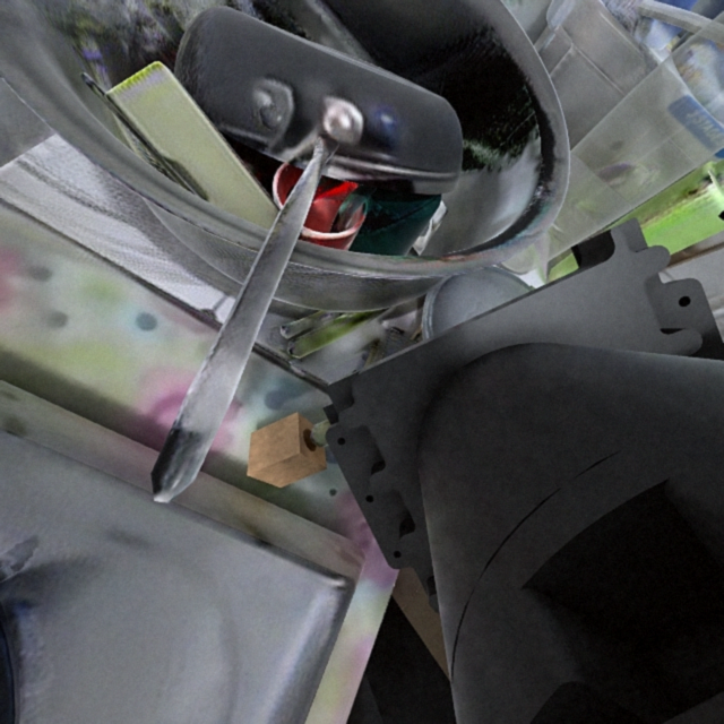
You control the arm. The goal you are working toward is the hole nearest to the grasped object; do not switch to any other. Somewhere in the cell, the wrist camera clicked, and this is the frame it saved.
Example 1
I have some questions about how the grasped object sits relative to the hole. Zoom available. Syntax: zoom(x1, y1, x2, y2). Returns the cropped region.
zoom(260, 370, 380, 490)
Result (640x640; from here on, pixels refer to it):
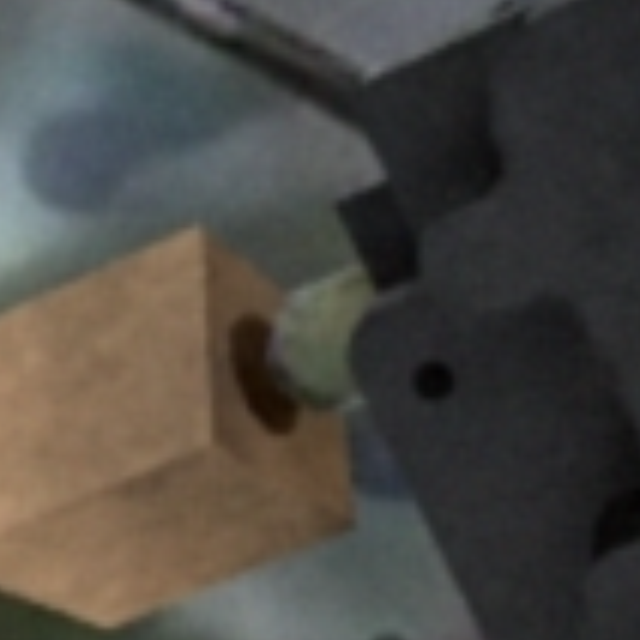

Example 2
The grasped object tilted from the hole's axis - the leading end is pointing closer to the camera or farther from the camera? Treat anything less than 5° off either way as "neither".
neither

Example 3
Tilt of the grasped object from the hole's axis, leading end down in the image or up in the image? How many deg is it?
0°
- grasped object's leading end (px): (279,367)
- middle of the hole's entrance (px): (265,372)
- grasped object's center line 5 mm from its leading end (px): (314,352)
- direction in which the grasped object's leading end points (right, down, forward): [-0.90, 0.42, 0.14]
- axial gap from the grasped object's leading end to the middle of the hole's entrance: 2.9 mm
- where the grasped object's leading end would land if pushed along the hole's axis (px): (260,376)
